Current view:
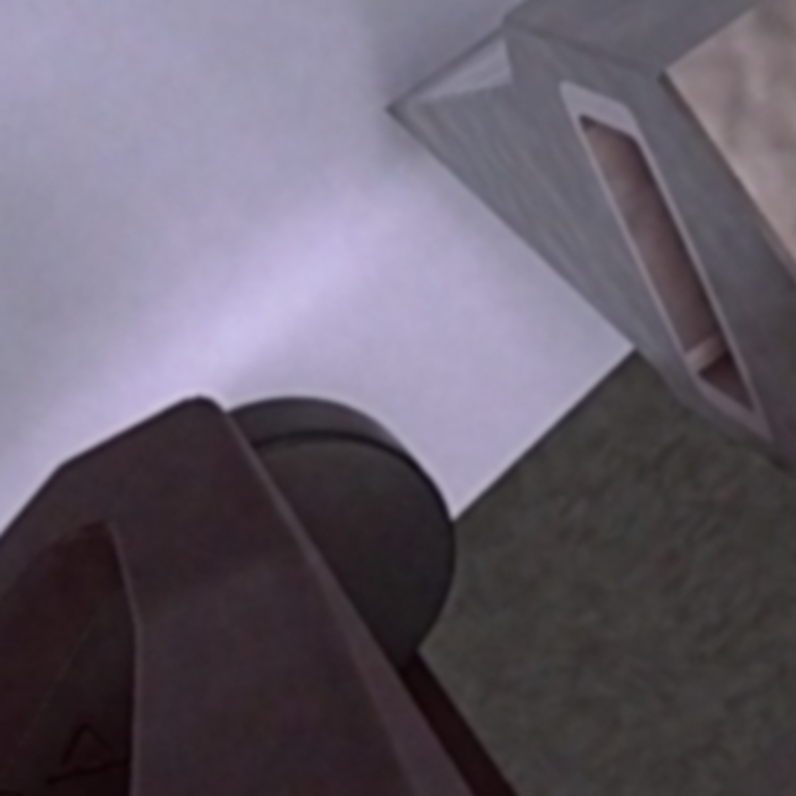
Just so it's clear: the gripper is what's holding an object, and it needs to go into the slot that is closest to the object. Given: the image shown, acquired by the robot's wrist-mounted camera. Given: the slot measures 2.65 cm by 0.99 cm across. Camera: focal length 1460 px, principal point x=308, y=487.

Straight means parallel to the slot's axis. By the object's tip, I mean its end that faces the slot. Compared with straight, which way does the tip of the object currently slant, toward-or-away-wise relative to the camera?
Toward the camera
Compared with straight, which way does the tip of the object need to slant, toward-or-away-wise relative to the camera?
Away from the camera
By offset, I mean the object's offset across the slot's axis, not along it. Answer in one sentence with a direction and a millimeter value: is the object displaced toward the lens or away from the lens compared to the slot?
It is displaced 5.5 mm away from the lens.
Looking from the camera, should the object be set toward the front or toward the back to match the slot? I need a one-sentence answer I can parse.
It should be set toward the front.
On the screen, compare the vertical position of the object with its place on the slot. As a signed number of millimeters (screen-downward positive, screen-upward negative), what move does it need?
-1.2 mm
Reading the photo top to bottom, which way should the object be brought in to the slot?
Toward the top
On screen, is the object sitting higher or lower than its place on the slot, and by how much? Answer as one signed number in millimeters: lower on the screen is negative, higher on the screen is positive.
-1.2 mm
